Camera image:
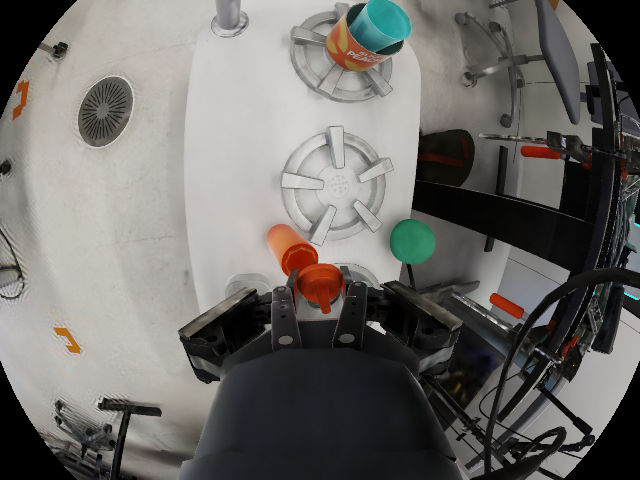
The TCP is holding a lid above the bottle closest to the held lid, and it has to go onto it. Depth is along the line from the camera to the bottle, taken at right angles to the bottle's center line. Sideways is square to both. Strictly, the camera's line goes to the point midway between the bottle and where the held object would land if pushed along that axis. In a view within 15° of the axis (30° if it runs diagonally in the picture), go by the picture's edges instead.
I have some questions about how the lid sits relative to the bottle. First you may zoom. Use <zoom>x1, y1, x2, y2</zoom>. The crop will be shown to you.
<zoom>270, 240, 370, 340</zoom>
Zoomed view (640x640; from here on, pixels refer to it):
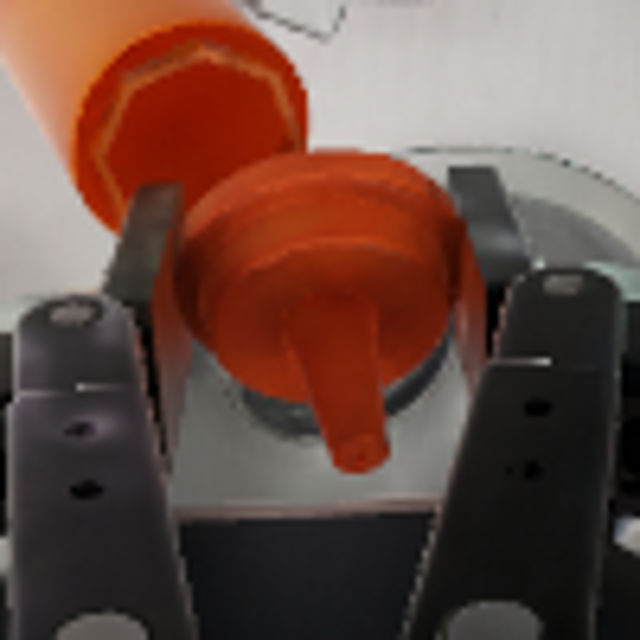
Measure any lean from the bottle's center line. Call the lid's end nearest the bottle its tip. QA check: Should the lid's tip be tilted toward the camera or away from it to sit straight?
The tip should be tilted 10° away from the camera.
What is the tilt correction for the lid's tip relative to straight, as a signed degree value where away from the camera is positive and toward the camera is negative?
+10°
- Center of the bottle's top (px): (202, 149)
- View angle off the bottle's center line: 28°
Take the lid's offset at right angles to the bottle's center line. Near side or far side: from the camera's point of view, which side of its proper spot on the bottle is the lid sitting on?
Far side
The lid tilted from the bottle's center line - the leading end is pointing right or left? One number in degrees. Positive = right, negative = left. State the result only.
18
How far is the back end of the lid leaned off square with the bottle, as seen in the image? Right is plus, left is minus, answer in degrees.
-18°
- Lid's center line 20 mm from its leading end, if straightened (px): (374, 339)
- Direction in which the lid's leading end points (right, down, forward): [-0.09, -0.59, 0.80]
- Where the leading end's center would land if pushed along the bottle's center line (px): (248, 149)
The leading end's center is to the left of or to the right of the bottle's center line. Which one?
Right
